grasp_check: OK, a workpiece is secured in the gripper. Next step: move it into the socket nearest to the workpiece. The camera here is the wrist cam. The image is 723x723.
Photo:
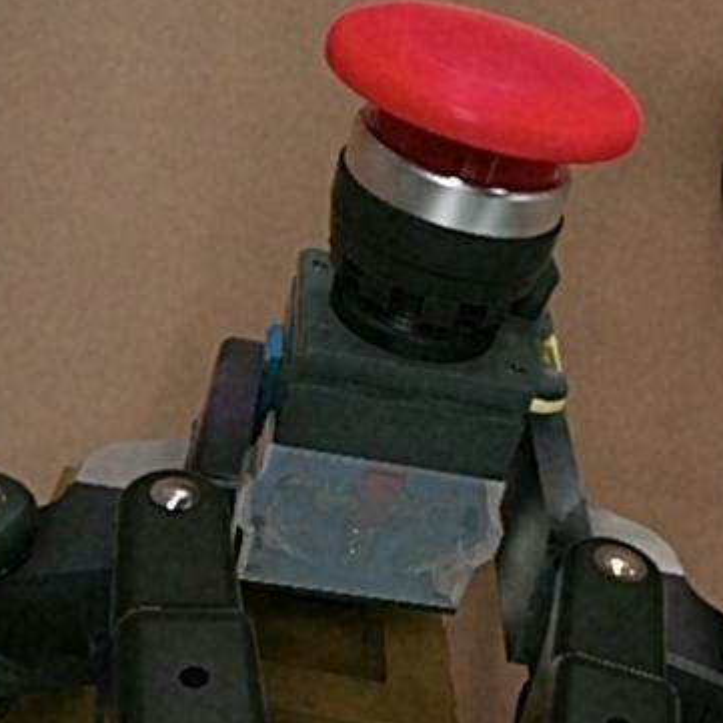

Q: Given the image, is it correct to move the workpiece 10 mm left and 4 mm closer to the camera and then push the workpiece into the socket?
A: Not yet. Tilt the workpiece's back end 10.1° farther from the camera, pivoting on its leading end. Twist it 3.0° clockwise, as seen from its back end. Then make that move, and guide it straight in.
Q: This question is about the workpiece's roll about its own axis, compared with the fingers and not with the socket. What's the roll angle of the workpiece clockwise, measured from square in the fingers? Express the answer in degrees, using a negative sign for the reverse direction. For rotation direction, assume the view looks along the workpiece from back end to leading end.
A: -3.8
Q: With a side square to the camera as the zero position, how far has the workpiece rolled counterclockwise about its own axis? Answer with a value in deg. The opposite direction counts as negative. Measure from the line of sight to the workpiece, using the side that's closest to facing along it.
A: 12.3
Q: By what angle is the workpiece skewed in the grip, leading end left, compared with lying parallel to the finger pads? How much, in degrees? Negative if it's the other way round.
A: 2.5
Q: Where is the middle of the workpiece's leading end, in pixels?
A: (343,539)
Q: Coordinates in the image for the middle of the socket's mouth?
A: (261,590)
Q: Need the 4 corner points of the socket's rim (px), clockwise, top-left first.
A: (152,508), (379,557), (387,684), (114,632)
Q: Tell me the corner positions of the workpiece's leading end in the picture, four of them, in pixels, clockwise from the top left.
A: (244,465), (436,496), (452,621), (232,592)
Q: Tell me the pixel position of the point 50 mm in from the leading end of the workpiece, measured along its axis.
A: (430,258)
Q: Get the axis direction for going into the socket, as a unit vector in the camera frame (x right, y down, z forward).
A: [-0.30, 0.90, 0.33]
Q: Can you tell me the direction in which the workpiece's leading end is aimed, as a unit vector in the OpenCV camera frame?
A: [-0.28, 0.83, 0.49]
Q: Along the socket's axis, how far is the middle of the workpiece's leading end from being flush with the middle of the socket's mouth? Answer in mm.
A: 10 mm
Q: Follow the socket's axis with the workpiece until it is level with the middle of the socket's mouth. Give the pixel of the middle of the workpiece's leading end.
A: (326,592)
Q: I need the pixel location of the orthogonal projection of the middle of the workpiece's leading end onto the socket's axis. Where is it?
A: (278,535)
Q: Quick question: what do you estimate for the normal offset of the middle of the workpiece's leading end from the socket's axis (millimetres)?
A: 10 mm
